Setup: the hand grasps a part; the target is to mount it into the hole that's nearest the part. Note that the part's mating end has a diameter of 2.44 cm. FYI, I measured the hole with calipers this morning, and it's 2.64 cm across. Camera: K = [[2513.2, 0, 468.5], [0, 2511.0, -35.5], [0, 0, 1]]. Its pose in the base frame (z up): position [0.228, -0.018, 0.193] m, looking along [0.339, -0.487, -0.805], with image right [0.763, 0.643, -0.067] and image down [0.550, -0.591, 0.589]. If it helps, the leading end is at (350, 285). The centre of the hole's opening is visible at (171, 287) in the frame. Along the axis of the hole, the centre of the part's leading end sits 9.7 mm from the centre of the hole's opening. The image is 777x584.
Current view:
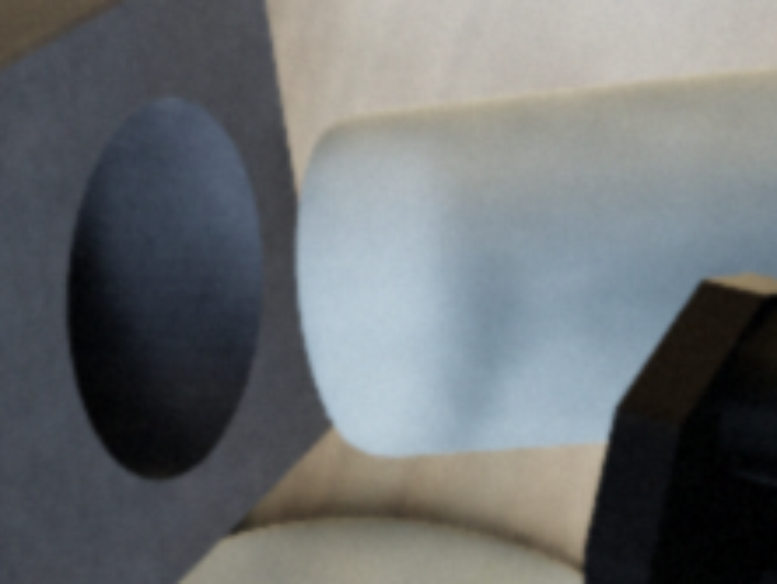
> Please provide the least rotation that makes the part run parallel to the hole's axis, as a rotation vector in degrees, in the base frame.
[8, -5, 0]
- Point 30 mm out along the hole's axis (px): (571, 298)
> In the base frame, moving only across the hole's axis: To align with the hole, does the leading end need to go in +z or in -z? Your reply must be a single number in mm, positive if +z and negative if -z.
6.1
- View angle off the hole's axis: 59 degrees
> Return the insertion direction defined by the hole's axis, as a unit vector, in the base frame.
[-0.54, -0.80, -0.25]
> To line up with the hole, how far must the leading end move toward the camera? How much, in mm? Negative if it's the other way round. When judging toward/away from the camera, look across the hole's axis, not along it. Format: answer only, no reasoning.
8.4
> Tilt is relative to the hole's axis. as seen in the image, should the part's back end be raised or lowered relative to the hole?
it should be lowered.
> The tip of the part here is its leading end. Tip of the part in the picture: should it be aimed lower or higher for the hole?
higher
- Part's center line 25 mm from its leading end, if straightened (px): (682, 294)
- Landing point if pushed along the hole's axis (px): (231, 282)
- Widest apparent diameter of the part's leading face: 340 px
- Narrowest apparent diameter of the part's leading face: 114 px
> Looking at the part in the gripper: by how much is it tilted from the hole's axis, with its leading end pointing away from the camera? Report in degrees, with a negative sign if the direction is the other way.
-7
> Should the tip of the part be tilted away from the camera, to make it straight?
Yes
